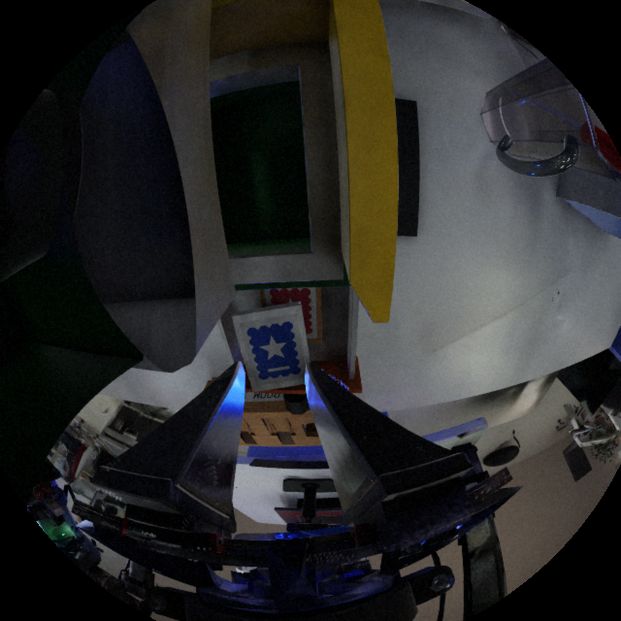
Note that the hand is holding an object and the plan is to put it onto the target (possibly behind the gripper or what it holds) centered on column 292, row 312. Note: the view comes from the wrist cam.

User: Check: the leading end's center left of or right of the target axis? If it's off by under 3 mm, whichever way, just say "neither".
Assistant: Left
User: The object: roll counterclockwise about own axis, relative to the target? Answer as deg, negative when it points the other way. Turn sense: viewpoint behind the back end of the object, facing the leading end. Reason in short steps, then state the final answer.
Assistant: Across its leading end, its midline runs from (243, 351) to (306, 341)
Matched to the target, that would run from (243, 348) to (306, 344)
So it's rolled about 6° counterclockwise
=> +6
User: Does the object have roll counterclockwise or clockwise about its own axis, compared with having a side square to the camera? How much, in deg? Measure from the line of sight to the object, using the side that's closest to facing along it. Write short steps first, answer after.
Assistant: Across its leading end, its midline runs from (243, 351) to (306, 341)
Square to the camera, that would run from (243, 345) to (306, 347)
So it's rolled about 12° counterclockwise
=> 12° counterclockwise
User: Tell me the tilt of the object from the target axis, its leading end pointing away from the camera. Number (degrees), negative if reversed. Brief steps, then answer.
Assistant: If it were straight, the object would be seen about 41° from end-on
It's seen about 26° from end-on
Its back end leans 41 - 26 = 15° closer to the camera, so its leading end points farther from the camera
=> +15
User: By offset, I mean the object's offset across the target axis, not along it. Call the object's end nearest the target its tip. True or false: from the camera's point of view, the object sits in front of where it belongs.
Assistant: False
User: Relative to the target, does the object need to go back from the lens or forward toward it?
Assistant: Forward toward the lens, 10.4 mm.
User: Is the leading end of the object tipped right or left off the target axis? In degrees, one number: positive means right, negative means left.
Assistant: -7
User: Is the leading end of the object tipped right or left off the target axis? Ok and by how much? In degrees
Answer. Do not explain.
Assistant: 7° left
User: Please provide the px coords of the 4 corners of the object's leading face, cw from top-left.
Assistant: (233, 312), (300, 300), (312, 376), (253, 385)
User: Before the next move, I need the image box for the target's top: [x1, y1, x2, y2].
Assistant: [258, 275, 322, 344]
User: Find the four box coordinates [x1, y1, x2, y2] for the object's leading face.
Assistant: [233, 300, 312, 385]
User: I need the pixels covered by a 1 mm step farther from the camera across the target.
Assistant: 1.6
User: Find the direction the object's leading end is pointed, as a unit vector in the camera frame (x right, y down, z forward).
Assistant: [-0.13, -0.30, 0.95]
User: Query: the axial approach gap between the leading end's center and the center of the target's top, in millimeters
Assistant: 18.0
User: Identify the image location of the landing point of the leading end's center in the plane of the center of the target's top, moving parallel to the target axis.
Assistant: (280, 326)
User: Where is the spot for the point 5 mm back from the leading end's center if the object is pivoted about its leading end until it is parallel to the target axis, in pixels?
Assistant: (273, 353)
